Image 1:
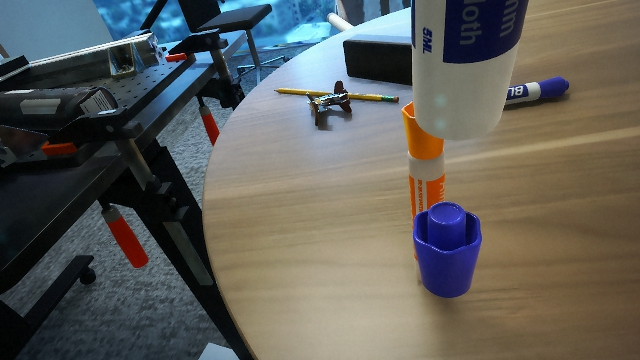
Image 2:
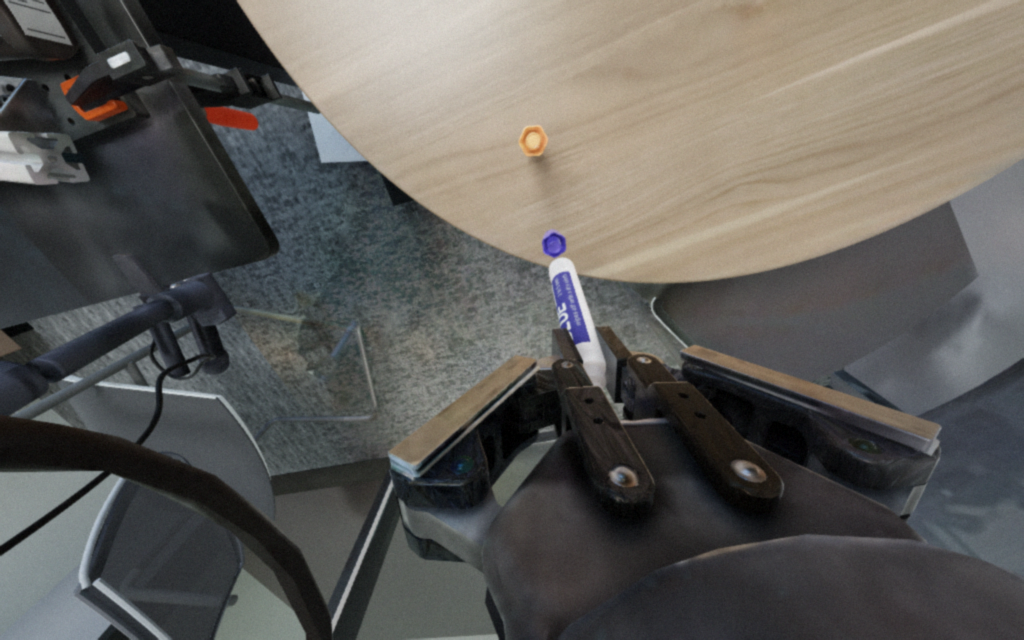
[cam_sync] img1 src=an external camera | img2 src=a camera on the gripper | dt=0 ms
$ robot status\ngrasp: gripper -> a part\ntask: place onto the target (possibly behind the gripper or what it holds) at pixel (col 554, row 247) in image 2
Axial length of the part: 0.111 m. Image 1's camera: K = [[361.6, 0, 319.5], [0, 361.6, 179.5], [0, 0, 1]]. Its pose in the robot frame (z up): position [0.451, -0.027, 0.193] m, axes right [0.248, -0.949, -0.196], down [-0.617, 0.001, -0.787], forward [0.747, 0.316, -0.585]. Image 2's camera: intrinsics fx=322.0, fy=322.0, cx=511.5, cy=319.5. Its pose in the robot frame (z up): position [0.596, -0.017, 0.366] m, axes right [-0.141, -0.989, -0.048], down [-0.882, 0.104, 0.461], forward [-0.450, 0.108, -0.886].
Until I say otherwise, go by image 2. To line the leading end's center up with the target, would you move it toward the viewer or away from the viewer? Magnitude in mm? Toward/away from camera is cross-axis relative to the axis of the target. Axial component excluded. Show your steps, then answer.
Image 2: leading end at [561, 268], target at [554, 247]
Image 1: leading end at [456, 111], target at [446, 212]
Let g be the gap along the axis, d the offset away from image 2's camera, and s the offset to the right in image 2
s ≈ 0.5 mm
In image 2 it looks 14.8 mm out along the axis: 0.27 g + 0.96 d = 14.8
In image 1 it looks 20.9 mm out along the axis: 0.73 g - 0.67 d + 0.13 s = 20.9
Solving: g = 33.9 mm, d = 5.9 mm
Answer: toward, 5.9 mm
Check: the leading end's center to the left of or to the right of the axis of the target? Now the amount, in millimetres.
right, 0.5 mm
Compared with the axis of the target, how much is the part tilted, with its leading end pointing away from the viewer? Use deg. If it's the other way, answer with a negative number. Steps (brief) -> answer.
If it were straight, the part would be seen about 19° from end-on
It's seen about 33° from end-on
Its tail end leans 33 - 19 = 14° away from the viewer, so its leading end points toward the viewer
Answer: -14
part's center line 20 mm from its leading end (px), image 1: [465, 19]
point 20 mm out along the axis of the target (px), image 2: [556, 254]
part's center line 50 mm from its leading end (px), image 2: [574, 315]
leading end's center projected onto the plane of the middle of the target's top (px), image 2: [557, 254]
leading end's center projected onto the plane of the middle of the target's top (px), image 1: [453, 227]
